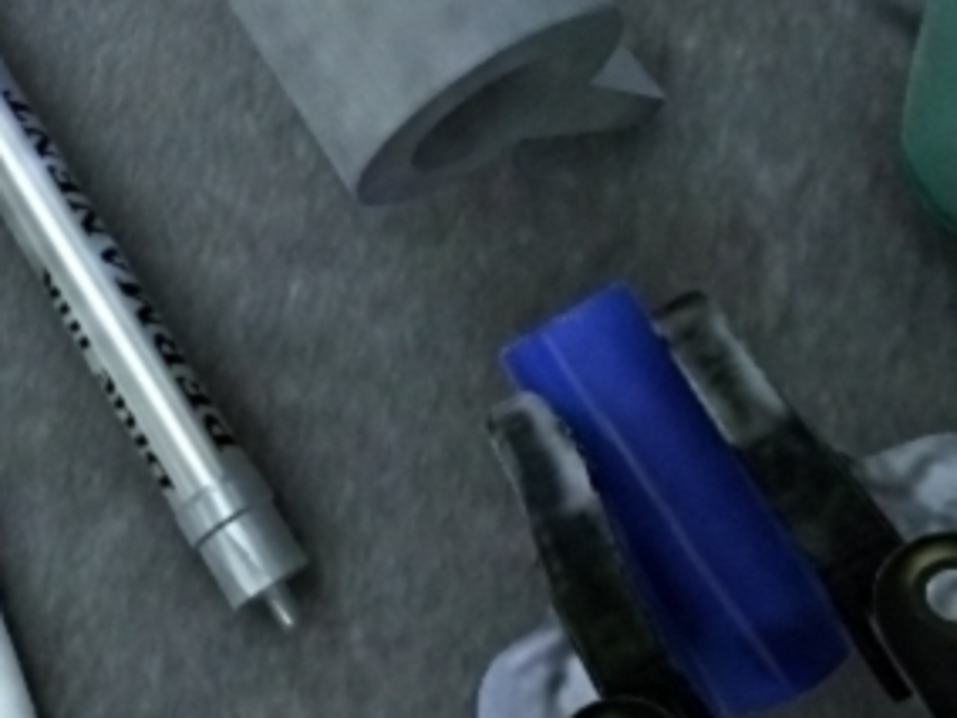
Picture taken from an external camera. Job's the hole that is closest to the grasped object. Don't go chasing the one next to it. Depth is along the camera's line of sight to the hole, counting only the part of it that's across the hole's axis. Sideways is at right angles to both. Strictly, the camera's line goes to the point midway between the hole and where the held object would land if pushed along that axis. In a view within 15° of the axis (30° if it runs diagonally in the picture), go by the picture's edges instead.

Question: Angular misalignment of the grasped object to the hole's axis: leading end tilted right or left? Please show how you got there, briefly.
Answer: Leading end at (559, 316)
30 mm back along its center line: (711, 556)
If it were straight, that would be at (722, 555)
The difference has a component of 9.6 px left
At about 9.45 px/mm, that's 9.6 / 9.45 = 1.0 mm
Its rear end leans asin(1.0 / 30) = 2° that way, so its leading end points right
Answer: Right

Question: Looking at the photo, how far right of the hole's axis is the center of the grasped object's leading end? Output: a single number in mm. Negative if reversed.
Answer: -6.6

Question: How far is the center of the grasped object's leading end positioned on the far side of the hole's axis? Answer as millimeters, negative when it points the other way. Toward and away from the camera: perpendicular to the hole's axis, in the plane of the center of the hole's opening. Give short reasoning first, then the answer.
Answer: Leading end at (559, 316), hole at (490, 115)
Gap along the axis ≈ 23.5 mm
Pushed straight in, it lands at (446, 151)
Its miss has a component of 5.5 px away from the camera
Scale that way ≈ 2.29 px/mm
Offset = 5.5 / 2.29 = 2.4 mm
Answer: +2.4

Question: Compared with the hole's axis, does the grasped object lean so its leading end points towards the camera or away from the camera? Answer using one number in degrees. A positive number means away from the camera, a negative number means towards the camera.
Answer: -6
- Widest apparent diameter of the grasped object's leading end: 149 px
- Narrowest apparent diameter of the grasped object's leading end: 2 px
